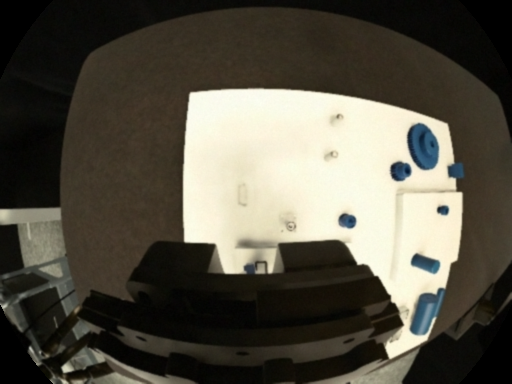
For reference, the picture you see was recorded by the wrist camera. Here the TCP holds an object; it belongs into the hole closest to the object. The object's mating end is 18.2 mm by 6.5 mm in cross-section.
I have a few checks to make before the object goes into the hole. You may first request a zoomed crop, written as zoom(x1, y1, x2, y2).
zoom(180, 220, 280, 320)
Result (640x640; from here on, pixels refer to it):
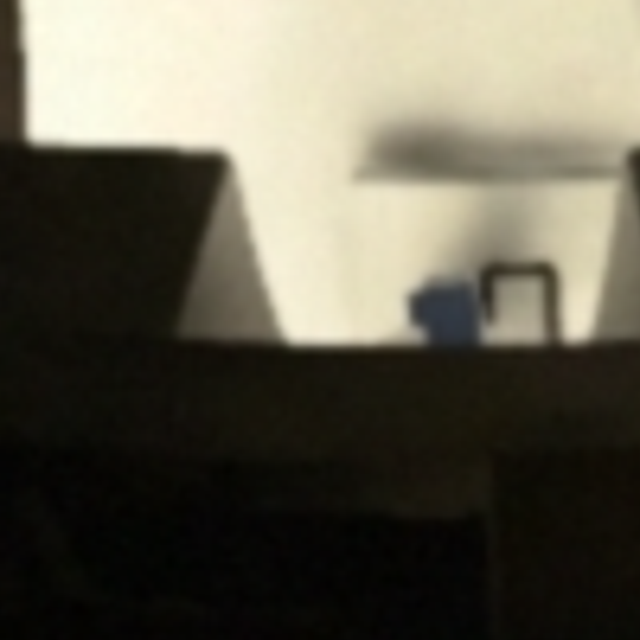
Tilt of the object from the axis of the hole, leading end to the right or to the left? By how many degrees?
Hard to tell from this view: probably between 10° left and 23° right. A closer look or another angle would help.
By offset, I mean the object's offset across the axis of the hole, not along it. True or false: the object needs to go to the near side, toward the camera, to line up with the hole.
False
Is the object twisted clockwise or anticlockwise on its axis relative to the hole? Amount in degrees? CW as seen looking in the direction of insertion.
9° anticlockwise
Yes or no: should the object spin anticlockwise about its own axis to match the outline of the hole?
No
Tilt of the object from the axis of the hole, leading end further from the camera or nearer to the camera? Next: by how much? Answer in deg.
Can't tell exactly from this view: probably between 5° nearer and 28° further. A closer look or another angle would help.
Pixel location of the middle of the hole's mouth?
[520, 337]
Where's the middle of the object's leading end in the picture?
[455, 333]
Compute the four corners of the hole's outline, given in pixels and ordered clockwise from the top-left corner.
[493, 277], [546, 276], [545, 394], [494, 395]
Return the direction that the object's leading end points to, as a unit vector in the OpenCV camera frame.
[-0.03, 0.09, 1.00]
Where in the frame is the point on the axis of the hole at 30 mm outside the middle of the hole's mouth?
[529, 425]
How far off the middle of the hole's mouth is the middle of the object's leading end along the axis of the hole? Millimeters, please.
Unclear at this size: roughly 0 to 14 mm. A closer look would settle it.
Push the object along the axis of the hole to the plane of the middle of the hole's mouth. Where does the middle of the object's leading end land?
[455, 324]
